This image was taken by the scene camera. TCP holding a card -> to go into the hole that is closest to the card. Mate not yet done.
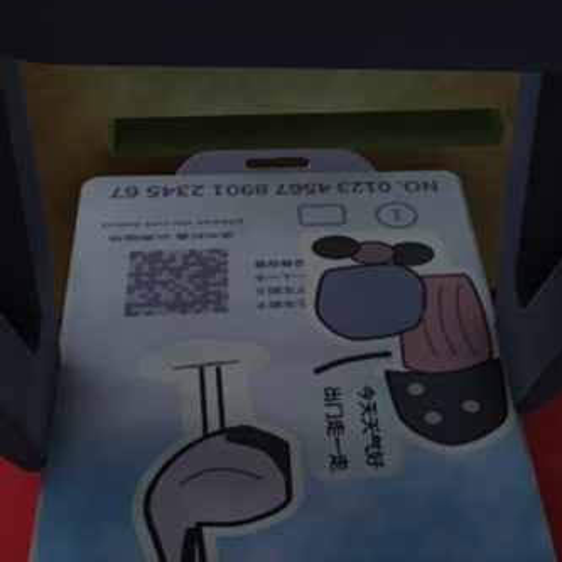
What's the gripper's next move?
Tilt the card's tail end 4° away from the camera, pivoting on its leading end. Shift the card 6 mm right and 2 mm toward the camera. Then push it straight in.
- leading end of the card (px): (276, 151)
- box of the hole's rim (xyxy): [102, 108, 508, 158]
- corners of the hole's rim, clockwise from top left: (102, 118), (508, 108), (503, 144), (109, 158)
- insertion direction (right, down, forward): [-0.21, -0.71, 0.67]
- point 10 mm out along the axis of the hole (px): (319, 174)
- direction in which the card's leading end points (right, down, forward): [-0.20, -0.66, 0.72]
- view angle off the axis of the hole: 39°
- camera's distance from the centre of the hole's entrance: 18.4 cm
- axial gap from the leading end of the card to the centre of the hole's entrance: 1 mm
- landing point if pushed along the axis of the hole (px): (275, 146)
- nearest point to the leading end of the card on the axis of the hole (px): (314, 136)
